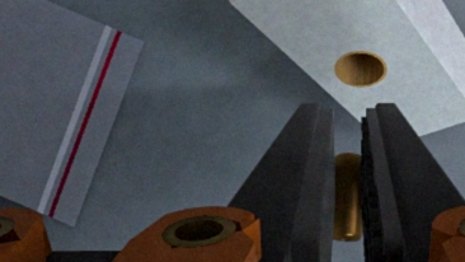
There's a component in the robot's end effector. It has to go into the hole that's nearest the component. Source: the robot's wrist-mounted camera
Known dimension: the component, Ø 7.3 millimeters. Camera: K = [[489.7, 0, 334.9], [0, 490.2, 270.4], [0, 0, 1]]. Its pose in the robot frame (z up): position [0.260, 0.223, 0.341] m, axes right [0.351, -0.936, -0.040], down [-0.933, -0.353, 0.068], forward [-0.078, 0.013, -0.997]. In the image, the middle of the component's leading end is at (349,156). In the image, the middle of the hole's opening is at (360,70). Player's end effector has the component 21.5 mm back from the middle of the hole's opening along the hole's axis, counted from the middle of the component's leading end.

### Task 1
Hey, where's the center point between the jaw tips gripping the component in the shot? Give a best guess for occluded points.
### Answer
(347,156)

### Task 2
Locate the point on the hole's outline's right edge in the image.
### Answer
(384,70)

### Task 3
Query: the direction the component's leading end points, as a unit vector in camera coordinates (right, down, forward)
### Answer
[0.04, -1.00, 0.06]

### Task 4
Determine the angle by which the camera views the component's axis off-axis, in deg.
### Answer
73°

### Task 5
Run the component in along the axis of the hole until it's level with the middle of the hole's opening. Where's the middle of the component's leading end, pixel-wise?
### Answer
(353,77)

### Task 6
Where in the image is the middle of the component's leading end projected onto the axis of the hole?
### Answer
(356,149)

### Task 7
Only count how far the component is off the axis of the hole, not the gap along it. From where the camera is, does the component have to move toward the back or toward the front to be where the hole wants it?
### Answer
front

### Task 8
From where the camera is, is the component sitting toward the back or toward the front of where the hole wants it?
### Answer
back

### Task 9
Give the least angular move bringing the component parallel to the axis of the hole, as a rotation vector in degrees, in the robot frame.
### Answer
[-4, 13, 0]

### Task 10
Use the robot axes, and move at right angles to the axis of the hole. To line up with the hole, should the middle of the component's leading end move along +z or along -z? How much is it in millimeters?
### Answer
+z, 2.7 mm

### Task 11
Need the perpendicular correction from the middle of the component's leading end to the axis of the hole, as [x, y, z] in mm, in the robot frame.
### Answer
[1.5, -1.3, 2.7]

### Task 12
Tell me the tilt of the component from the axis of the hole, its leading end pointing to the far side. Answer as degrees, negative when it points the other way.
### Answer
-14

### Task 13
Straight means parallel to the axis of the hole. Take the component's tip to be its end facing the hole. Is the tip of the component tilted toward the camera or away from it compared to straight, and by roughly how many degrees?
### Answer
Toward the camera, 14°

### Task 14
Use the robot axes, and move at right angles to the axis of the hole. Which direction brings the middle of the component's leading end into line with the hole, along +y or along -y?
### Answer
-y
